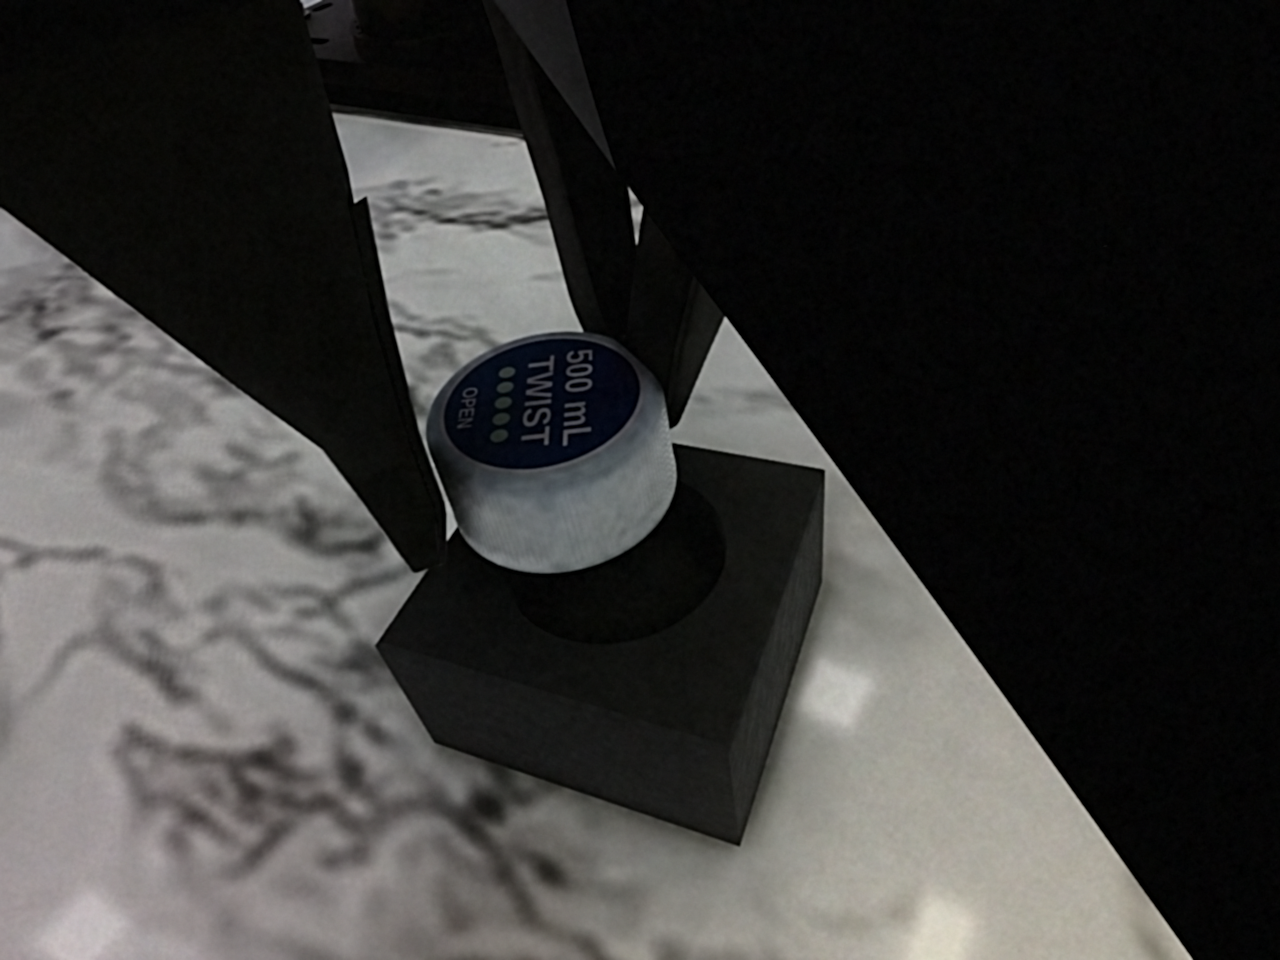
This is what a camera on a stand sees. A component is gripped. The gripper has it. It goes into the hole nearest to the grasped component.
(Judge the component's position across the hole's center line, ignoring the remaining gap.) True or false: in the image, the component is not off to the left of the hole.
False
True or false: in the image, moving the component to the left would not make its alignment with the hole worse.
False
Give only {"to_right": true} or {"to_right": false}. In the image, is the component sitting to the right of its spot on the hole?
{"to_right": false}
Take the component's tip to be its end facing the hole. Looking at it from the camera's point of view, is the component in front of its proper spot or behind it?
behind
